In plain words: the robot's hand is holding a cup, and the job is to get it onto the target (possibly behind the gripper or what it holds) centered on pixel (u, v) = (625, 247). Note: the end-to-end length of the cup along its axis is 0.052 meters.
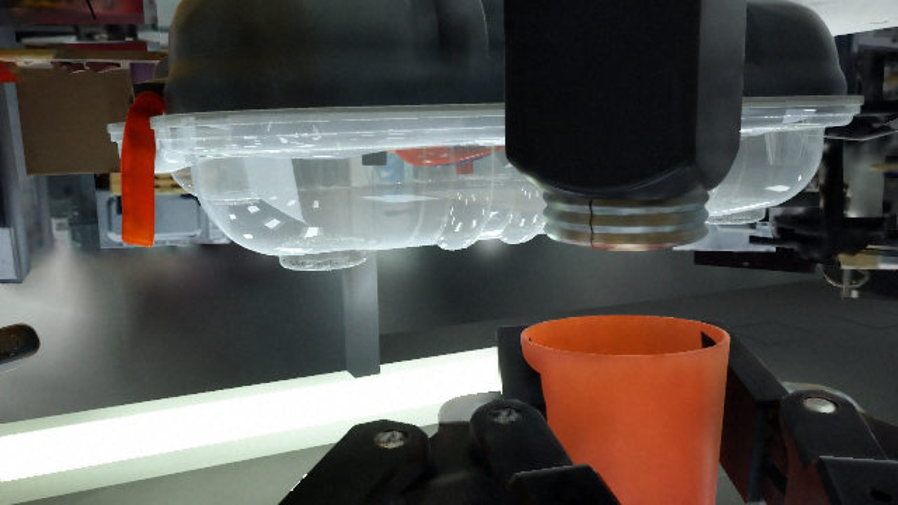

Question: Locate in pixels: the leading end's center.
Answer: (622, 330)
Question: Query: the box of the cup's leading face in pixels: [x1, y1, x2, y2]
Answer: [520, 313, 729, 353]
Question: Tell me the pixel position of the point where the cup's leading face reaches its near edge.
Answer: (621, 353)
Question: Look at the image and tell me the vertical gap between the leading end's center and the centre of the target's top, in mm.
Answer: 17.1
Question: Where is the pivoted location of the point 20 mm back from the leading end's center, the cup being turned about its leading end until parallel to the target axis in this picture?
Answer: (620, 425)
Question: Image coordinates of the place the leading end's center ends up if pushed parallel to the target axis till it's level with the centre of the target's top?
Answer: (623, 246)
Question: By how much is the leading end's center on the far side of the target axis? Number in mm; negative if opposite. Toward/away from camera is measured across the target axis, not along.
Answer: 1.9
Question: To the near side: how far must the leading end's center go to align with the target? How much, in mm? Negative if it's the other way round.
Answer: 1.9
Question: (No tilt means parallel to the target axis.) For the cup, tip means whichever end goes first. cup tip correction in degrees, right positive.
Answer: 3
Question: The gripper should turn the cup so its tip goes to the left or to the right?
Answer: So the tip goes to the right.
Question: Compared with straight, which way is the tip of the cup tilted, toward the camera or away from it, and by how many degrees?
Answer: Away from the camera, 4°
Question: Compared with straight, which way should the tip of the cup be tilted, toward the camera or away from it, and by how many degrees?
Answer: Toward the camera, 4°
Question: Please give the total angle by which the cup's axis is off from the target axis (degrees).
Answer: 5
